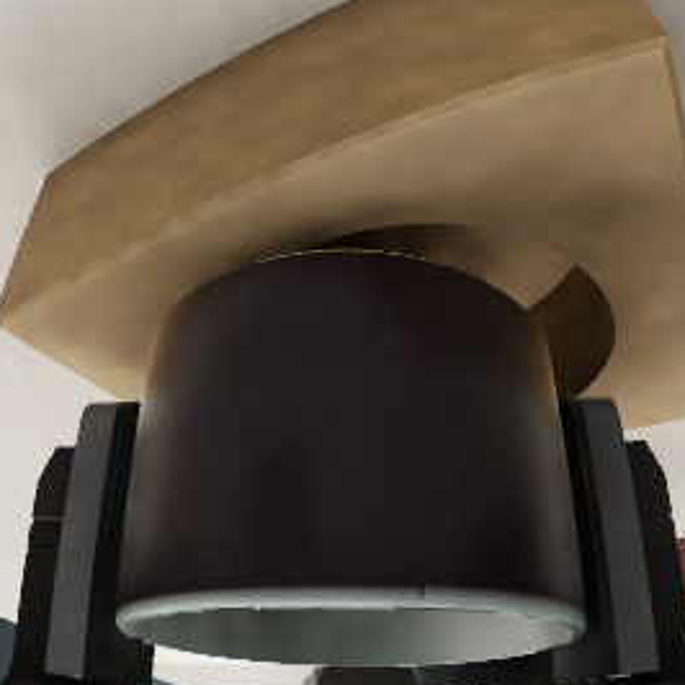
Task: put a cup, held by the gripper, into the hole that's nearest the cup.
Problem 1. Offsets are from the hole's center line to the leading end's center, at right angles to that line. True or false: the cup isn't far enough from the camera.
True

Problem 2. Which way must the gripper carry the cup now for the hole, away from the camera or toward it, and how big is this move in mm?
Away from the camera, 3.2 mm.

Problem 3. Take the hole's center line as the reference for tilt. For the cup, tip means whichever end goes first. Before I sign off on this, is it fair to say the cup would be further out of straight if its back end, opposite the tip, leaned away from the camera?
Yes

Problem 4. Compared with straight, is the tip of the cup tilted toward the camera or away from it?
The tip is tilted 2° toward the camera.
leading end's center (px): (349, 365)
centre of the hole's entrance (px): (422, 359)
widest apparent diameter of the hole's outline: 388 px
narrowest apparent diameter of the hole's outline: 218 px
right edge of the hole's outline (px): (609, 360)
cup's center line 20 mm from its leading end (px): (348, 494)
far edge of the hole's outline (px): (416, 443)
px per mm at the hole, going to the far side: 3.5
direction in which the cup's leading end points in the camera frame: [0.00, -0.93, 0.37]
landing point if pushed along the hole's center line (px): (349, 349)
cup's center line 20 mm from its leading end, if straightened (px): (348, 493)
